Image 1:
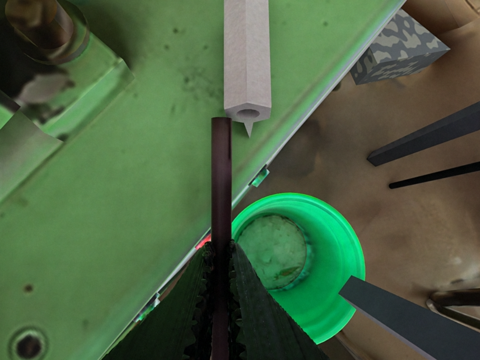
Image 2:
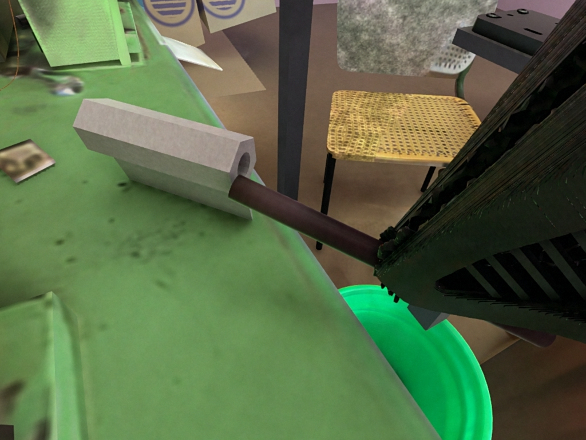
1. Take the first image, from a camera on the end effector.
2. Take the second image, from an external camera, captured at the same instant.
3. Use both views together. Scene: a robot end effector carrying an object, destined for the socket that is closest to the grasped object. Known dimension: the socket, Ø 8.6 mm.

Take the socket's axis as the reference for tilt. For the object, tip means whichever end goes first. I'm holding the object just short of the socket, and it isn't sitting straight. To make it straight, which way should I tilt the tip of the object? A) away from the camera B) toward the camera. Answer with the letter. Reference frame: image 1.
A
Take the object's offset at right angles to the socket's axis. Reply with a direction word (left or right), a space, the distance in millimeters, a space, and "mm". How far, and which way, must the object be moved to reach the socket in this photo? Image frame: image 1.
right 10 mm
